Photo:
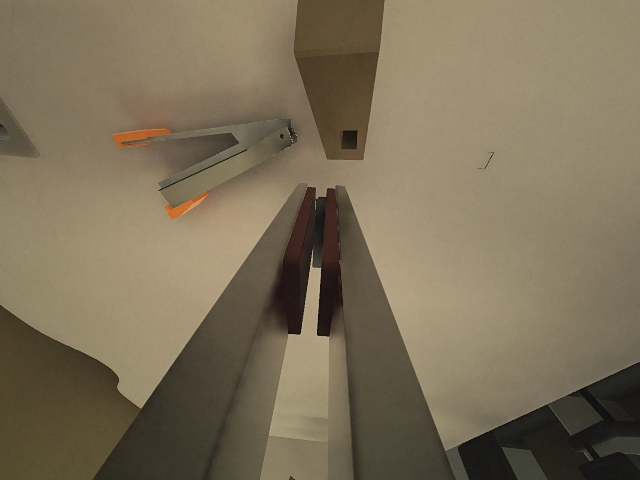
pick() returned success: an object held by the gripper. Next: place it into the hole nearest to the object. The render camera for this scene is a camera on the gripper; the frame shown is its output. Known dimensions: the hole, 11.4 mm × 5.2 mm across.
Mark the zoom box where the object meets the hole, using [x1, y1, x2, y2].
[210, 120, 420, 330]
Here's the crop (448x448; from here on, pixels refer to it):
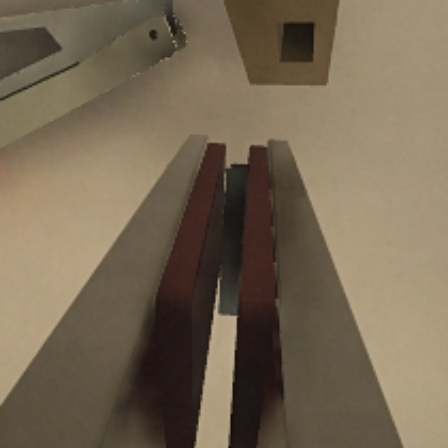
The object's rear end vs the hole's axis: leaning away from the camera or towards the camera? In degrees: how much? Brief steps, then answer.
If it were straight, the object would be seen about 79° from end-on
It's seen about 94° from end-on
Its rear end leans 94 - 79 = 15° away from the camera, so its leading end points towards the camera
Final answer: Away, 15 degrees
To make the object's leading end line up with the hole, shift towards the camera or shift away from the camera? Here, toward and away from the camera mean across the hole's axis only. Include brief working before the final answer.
Leading end at [239, 165], hole at [295, 44]
Gap along the axis ≈ 16.6 mm
Pushed straight in, it lands at [248, 68]
Its miss has a component of 27.6 px away from the camera
Scale that way ≈ 3.01 px/mm
Offset = 27.6 / 3.01 = 9.2 mm
Final answer: Towards
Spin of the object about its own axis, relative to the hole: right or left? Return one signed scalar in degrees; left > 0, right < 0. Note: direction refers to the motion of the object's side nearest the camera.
-9
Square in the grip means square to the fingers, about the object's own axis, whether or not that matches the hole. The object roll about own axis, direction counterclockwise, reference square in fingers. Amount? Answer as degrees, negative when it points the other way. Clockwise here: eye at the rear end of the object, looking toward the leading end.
0
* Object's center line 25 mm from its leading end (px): [230, 299]
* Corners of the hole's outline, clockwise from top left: [275, 22], [314, 22], [312, 62], [280, 62]
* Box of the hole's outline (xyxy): [275, 22, 314, 62]
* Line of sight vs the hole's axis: 63 degrees
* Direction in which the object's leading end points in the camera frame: [0.06, -0.95, -0.29]
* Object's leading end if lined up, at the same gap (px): [285, 156]
